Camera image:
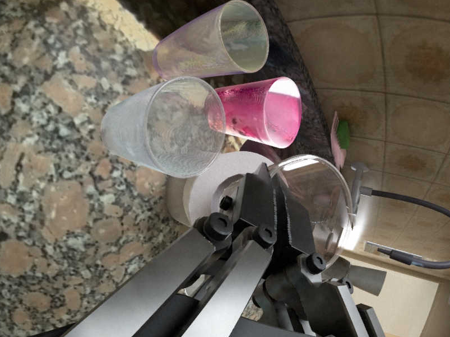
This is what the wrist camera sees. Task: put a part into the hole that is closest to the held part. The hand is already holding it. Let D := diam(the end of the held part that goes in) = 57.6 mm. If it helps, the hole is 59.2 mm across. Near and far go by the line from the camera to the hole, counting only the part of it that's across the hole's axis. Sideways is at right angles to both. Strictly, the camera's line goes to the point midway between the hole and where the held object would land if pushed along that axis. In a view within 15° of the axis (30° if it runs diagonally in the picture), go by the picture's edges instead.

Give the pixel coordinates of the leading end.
(244, 208)

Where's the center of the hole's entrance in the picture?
(243, 206)

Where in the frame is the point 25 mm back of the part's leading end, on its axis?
(256, 209)

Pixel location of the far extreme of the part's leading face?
(267, 219)

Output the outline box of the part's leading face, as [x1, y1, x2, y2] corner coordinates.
[217, 180, 270, 235]

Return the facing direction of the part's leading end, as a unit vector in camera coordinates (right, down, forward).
[-0.38, 0.00, 0.93]

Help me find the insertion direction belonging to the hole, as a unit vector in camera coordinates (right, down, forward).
[-0.34, -0.12, 0.93]

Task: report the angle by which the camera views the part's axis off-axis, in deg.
22

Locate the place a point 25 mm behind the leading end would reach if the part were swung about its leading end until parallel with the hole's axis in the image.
(255, 213)

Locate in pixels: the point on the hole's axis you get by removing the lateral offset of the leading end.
(244, 207)

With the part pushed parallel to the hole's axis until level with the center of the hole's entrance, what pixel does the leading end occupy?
(243, 207)

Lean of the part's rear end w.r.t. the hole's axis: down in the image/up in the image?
up

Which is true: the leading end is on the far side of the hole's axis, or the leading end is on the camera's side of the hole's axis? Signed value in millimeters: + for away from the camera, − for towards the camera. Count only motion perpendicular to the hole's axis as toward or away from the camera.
0.4

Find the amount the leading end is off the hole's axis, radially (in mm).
0.7
